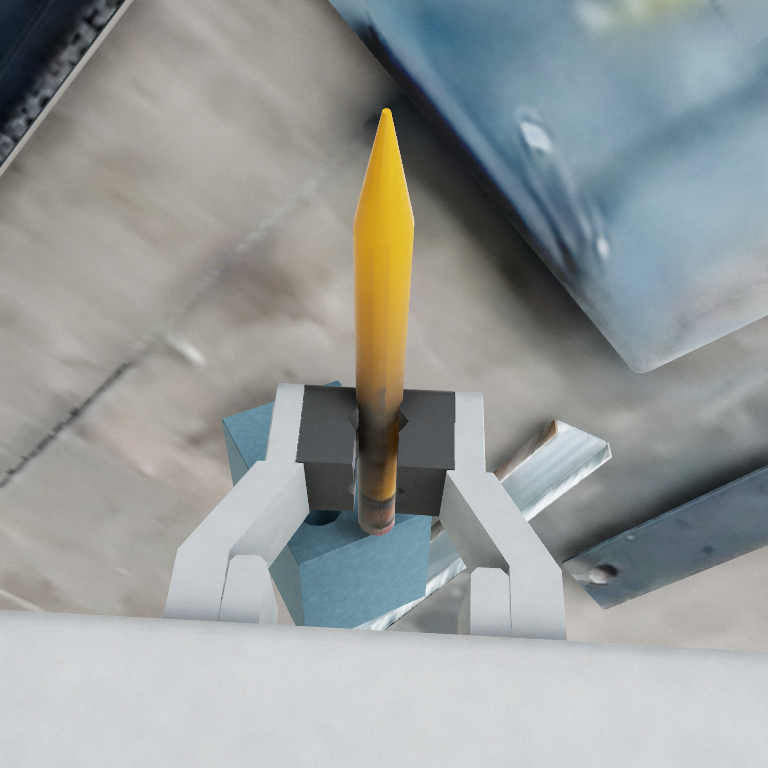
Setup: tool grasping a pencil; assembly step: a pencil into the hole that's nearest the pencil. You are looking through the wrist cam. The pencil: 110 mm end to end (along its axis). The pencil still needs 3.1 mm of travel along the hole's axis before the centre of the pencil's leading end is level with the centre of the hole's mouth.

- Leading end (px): (376, 522)
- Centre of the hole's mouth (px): (318, 506)
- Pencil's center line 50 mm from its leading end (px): (379, 399)
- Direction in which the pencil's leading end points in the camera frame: [-0.02, 0.57, 0.82]
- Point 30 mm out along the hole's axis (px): (312, 415)
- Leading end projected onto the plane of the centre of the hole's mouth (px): (376, 531)
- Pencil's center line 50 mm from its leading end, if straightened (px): (378, 353)
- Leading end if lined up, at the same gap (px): (318, 498)
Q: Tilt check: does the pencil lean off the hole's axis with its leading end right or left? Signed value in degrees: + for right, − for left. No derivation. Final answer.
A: 0
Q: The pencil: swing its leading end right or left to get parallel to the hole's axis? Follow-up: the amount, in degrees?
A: 0°
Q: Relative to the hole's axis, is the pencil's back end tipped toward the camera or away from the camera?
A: Toward
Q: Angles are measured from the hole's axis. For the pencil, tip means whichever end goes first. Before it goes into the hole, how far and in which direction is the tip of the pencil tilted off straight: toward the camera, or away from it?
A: 13° away from the camera
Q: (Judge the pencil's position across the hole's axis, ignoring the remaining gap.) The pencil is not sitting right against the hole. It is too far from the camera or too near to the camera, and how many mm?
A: Too near to the camera, by 7.7 mm.
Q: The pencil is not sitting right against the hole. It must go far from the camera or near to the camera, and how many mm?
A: Far from the camera, by 7.7 mm.
